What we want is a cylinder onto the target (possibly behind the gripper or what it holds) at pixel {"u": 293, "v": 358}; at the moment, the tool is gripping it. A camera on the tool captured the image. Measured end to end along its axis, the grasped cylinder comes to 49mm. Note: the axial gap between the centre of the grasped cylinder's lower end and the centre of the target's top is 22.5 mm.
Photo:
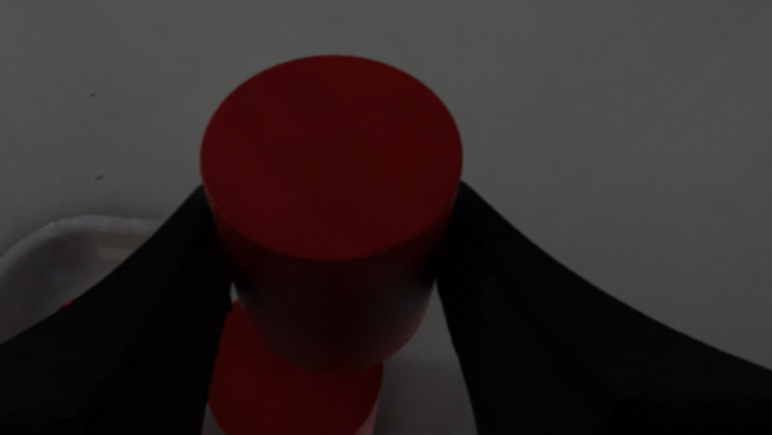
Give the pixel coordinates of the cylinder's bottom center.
[334, 274]
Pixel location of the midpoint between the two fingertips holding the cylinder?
[332, 222]
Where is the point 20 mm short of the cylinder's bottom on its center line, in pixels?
[333, 230]
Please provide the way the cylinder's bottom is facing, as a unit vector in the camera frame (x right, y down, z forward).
[0.01, 0.67, 0.74]
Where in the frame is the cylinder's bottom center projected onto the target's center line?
[287, 325]
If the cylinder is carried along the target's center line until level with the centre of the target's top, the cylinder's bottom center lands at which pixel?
[335, 312]
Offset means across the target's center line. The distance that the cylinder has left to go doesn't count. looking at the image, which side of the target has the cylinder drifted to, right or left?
right
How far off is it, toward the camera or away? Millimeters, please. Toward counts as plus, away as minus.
-10.6 mm
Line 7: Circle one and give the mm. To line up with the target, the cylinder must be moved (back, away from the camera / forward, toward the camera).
Forward, toward the camera, 10.6 mm
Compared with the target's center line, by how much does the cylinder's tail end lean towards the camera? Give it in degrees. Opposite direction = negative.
-1.7
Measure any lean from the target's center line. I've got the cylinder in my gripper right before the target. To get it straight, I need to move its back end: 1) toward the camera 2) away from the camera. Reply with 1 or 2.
1
